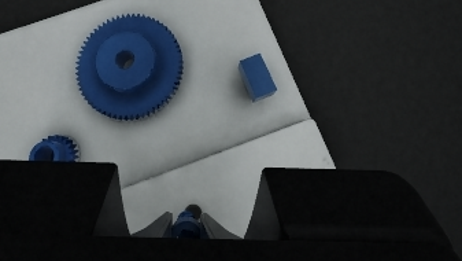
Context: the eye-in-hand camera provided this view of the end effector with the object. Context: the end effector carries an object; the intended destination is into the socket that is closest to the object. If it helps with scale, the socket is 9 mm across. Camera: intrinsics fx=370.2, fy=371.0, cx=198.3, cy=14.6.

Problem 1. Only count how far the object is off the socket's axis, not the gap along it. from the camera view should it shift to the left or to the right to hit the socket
to the right

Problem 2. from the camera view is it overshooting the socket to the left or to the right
to the left

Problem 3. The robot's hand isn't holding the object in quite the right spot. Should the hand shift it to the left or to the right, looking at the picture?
It should shift it to the right.

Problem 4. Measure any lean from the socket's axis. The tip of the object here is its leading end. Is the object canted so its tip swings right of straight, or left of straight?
Left

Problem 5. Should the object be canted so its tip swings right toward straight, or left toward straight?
Right

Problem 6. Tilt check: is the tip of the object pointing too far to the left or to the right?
left

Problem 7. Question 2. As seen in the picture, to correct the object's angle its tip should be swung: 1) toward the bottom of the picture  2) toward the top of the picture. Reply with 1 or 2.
1

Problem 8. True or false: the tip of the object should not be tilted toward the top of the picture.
True

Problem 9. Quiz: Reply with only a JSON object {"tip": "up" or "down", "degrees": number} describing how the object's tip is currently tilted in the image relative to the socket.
{"tip": "up", "degrees": 4}
